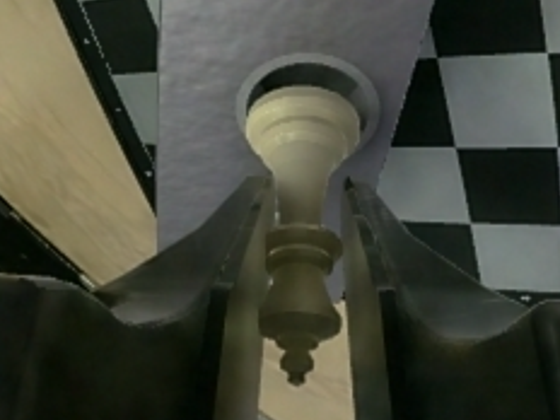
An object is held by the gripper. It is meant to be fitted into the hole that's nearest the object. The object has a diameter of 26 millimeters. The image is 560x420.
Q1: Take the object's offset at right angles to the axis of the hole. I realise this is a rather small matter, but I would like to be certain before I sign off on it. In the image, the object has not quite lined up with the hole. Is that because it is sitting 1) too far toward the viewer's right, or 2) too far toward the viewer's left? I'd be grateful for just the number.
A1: 2
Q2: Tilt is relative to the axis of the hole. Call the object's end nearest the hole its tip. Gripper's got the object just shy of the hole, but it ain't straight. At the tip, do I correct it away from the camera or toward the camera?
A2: Away
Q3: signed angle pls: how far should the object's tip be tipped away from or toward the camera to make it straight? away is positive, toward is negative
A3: +10°
